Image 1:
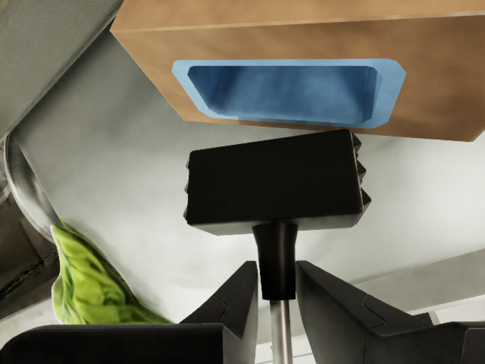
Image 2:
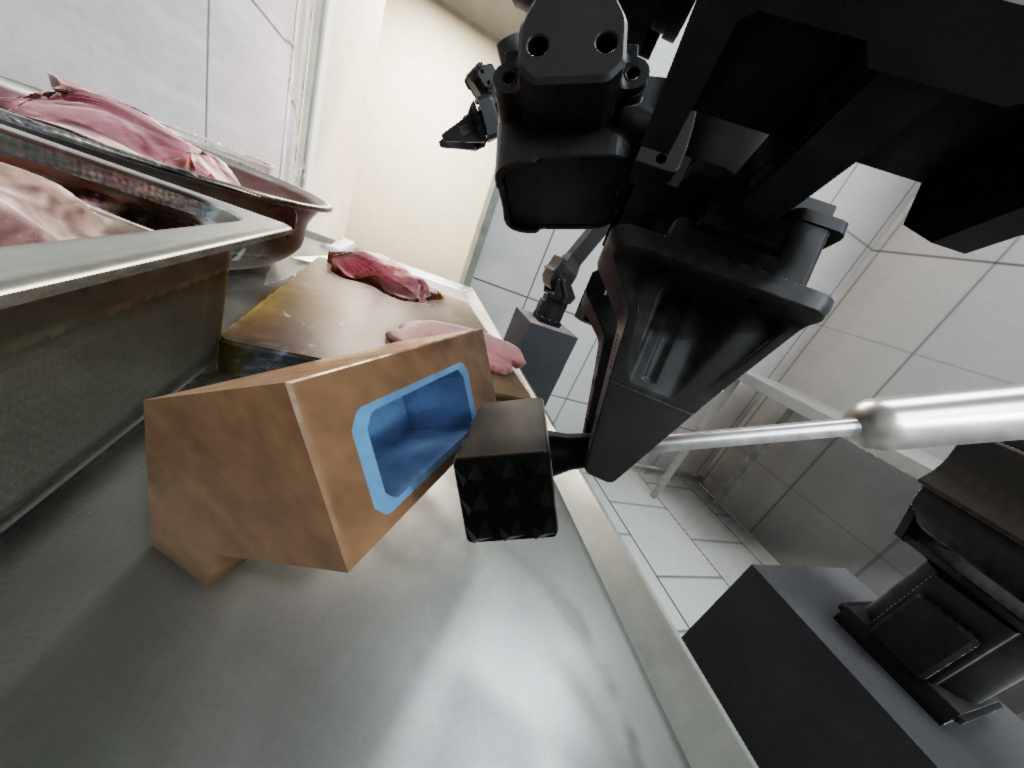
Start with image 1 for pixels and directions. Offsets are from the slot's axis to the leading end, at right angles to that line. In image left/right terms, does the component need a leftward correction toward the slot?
Yes
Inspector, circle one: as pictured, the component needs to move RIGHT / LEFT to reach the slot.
Left
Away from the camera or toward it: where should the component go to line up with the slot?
Toward it
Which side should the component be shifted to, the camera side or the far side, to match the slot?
The camera side, 15.9 mm.
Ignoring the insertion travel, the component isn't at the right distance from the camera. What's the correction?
Bring it closer to the camera.
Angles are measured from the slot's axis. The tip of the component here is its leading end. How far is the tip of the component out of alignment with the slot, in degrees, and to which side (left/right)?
15 degrees, left
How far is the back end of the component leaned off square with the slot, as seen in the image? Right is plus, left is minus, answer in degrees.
15°
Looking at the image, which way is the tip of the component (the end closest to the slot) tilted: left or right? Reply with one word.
left
